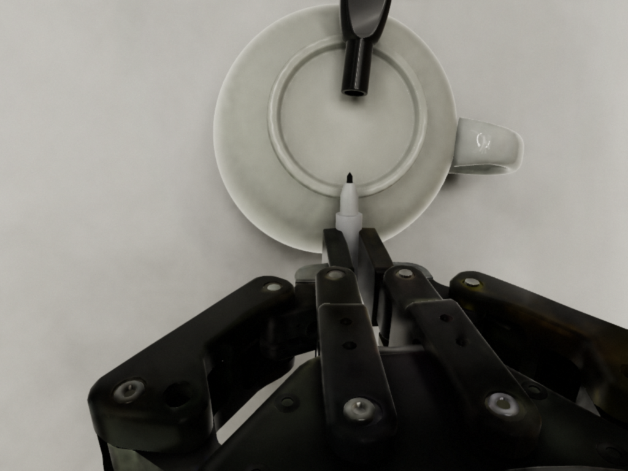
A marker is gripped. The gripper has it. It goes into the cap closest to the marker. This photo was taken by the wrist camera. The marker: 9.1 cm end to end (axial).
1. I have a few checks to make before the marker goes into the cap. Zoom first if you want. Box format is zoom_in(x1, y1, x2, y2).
zoom_in(250, 50, 450, 250)
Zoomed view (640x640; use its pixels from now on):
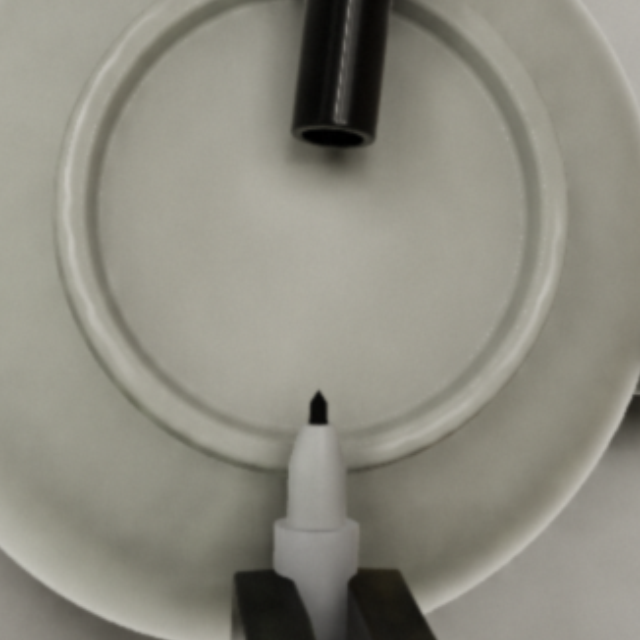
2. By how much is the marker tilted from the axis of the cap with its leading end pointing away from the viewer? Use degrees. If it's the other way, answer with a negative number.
-12
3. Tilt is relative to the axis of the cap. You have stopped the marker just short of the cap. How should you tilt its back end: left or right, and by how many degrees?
Left, 6°
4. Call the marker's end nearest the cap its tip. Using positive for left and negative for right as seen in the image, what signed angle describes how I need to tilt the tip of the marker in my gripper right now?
-6°
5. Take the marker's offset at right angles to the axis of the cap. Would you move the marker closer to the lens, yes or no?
No
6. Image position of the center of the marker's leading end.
(318, 389)
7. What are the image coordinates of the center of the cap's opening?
(332, 137)
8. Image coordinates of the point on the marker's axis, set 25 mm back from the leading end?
(315, 596)
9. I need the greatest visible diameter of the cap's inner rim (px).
64 px
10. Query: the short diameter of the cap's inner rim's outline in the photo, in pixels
17 px
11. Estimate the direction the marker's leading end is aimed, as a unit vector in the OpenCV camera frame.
[0.00, -0.97, -0.26]
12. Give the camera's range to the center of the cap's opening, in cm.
17.5 cm
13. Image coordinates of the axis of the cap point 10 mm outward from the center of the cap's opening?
(322, 223)
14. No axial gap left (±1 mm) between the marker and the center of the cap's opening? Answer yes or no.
No
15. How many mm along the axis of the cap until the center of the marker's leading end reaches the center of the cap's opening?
29.7 mm
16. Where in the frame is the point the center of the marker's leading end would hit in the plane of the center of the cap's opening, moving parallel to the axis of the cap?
(348, 132)
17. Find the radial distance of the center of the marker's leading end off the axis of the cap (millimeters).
3.4 mm
